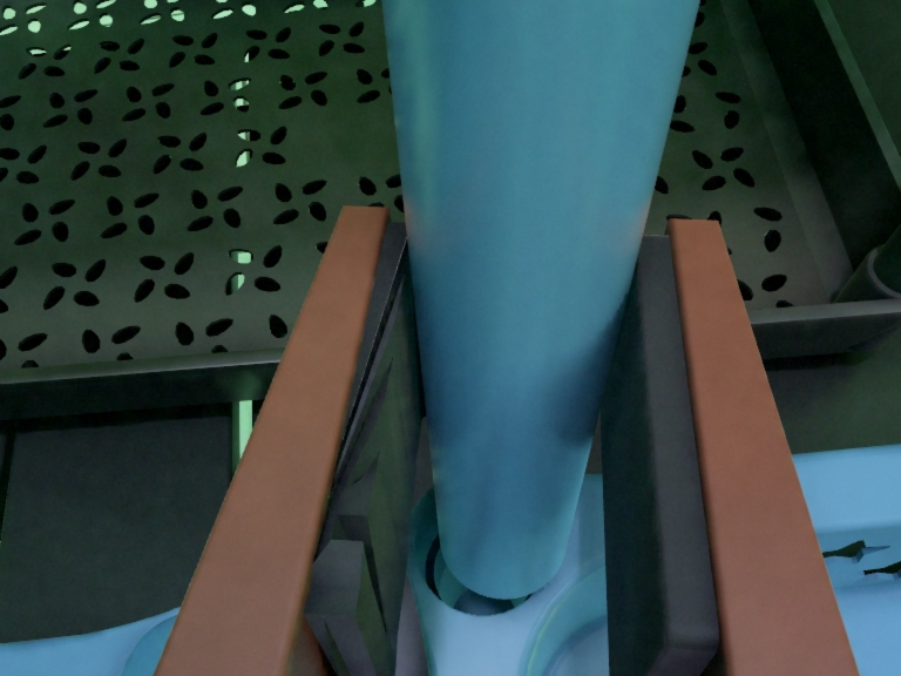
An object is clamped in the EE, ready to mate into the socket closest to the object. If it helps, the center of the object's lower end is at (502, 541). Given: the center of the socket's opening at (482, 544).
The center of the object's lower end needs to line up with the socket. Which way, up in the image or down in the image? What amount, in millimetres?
Up, 0.3 mm
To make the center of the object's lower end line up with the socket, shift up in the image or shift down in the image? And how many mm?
Up, 0.3 mm
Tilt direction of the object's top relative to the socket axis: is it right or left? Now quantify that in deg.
Right, 1°
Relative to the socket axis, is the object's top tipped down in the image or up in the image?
Up
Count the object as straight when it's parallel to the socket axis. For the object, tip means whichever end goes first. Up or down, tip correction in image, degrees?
Up 12°
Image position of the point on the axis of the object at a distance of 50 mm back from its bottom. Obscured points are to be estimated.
(518, 295)
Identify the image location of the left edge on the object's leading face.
(440, 542)
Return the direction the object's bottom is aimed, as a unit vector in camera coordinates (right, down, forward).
[0.02, 0.65, 0.76]
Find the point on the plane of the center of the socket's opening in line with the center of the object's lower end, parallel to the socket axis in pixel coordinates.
(502, 546)
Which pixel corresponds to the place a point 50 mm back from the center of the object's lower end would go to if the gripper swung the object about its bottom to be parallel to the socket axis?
(513, 394)
